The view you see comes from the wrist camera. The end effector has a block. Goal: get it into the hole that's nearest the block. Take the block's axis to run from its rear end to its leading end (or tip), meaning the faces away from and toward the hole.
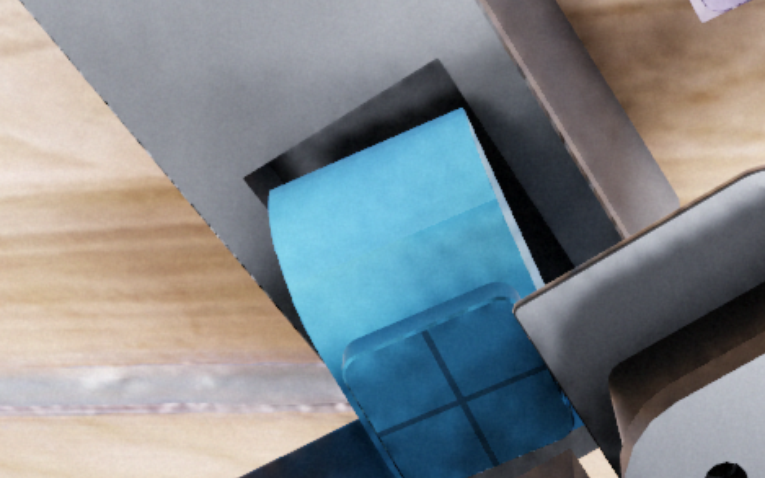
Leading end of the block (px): [431, 275]
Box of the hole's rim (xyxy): [242, 57, 600, 405]
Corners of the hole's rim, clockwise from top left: [242, 178], [437, 57], [600, 305], [424, 405]
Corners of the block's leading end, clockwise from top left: [268, 190], [462, 106], [575, 350], [403, 421]
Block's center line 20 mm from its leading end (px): [437, 343]
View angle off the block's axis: 29 deg
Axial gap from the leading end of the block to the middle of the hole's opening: 4.6 mm
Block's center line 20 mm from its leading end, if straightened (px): [436, 342]
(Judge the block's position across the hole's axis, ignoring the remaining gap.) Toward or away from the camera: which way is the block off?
Away from the camera
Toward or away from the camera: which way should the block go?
Toward the camera
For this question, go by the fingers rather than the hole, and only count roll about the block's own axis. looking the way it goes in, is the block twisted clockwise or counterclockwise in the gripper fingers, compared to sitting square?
clockwise
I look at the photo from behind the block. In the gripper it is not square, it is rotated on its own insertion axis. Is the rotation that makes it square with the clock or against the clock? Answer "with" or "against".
against
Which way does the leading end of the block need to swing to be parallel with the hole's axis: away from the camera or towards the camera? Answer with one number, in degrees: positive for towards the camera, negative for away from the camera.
-1
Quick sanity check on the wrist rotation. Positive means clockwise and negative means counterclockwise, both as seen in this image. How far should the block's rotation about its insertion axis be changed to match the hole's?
-8°
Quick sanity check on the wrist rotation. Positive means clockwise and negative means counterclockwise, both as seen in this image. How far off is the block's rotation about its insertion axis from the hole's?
8°
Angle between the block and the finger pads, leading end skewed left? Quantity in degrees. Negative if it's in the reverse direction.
0
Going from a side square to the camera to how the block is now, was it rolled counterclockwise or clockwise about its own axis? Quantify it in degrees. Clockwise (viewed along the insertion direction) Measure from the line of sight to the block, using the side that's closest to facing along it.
Counterclockwise, 19 deg
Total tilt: 1 deg
